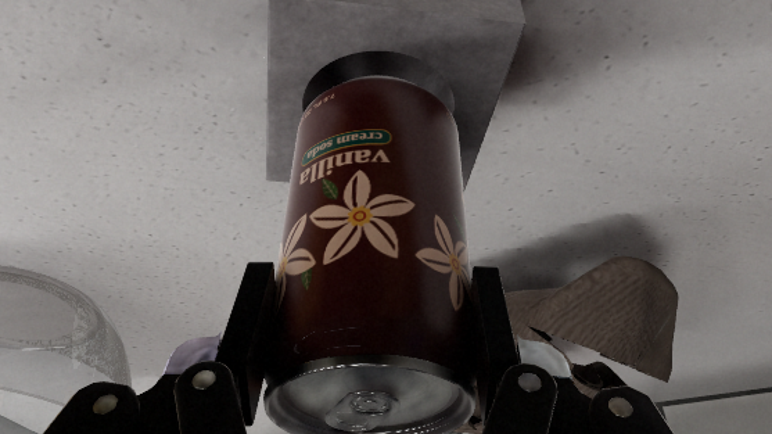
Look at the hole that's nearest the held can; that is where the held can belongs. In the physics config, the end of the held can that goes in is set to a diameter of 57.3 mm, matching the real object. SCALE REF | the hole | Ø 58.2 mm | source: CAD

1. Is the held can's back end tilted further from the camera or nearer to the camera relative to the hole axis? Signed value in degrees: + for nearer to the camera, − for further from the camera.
1
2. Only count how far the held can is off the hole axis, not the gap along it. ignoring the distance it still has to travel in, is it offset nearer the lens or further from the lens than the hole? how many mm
nearer the lens, 4 mm
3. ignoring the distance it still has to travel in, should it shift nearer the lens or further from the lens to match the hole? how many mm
further from the lens, 4 mm
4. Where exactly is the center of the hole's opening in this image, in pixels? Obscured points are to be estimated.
x=378, y=109
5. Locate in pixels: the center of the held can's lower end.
x=379, y=122
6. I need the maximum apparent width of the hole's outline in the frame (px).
152 px
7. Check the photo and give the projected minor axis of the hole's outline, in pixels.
107 px
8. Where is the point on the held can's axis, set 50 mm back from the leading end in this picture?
x=375, y=234
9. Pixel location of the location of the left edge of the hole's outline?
x=302, y=108
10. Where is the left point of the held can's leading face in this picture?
x=314, y=120
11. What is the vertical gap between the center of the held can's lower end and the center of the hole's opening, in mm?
11 mm
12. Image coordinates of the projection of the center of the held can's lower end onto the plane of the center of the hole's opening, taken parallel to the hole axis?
x=379, y=100
